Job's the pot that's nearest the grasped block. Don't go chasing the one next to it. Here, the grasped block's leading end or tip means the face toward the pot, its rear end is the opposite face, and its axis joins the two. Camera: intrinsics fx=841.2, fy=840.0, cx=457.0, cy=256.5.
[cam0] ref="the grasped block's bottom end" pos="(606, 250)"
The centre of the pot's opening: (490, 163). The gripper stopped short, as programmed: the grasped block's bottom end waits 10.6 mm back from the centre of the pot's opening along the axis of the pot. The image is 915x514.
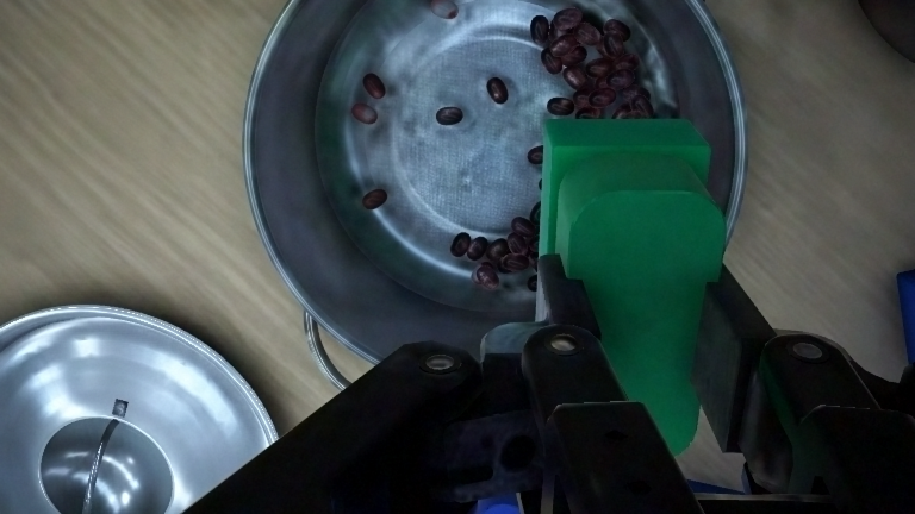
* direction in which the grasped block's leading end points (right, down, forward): [0.01, -0.44, 0.90]
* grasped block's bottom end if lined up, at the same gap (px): (489, 170)
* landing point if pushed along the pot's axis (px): (601, 240)
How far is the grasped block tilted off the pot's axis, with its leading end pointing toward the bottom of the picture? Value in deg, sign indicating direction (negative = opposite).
-11.6
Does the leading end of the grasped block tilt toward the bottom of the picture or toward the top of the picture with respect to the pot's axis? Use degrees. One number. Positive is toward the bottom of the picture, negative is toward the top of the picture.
-11.6
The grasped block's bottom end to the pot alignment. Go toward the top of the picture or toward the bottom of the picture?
up
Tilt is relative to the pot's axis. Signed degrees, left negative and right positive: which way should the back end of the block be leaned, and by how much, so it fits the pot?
-2.9°
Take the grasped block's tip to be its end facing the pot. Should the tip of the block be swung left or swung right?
It should be swung right.
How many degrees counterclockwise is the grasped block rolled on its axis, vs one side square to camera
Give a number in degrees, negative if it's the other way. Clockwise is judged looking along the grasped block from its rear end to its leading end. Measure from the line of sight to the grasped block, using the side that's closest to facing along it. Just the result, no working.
-21.3
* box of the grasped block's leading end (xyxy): [533, 118, 691, 366]
